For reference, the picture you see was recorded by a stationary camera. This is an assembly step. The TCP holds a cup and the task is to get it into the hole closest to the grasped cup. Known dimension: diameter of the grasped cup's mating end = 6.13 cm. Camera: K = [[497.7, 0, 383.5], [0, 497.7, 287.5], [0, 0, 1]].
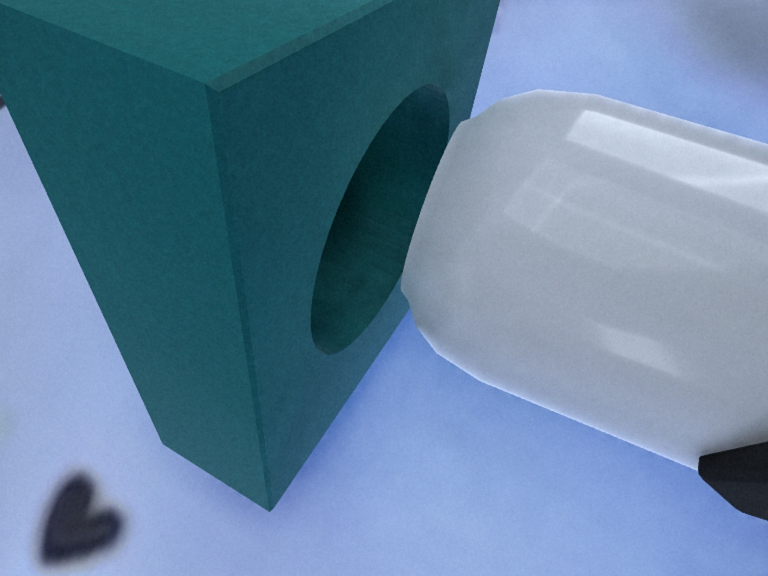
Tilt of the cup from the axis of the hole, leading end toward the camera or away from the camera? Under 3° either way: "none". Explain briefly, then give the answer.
If it were straight, the cup would be seen about 77° from end-on
It's seen about 84° from end-on
Its rear end leans 84 - 77 = 7° away from the camera, so its leading end points toward the camera
Answer: toward
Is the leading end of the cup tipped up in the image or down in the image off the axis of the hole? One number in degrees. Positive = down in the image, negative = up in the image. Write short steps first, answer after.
Leading end at [433, 209]
50 mm back along its center line: [665, 291]
If it were straight, that would be at [668, 306]
The difference has a component of 14.0 px up in the image
At about 5.19 px/mm, that's 14.0 / 5.19 = 2.7 mm
Its rear end leans asin(2.7 / 50) = 3° that way, so its leading end points down in the image
Answer: 3
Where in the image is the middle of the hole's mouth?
[388, 228]
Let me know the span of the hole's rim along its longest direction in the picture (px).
290 px
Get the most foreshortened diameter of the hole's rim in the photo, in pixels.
86 px
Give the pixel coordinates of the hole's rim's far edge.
[419, 237]
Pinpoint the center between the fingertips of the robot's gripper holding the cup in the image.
[717, 329]
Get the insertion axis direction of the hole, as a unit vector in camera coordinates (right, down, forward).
[-0.88, -0.41, 0.25]
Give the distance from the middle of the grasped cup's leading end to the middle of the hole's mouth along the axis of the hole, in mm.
8.4 mm
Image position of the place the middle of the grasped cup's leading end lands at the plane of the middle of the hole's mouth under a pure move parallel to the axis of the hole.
[398, 195]
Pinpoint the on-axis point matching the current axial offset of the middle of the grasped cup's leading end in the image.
[421, 242]
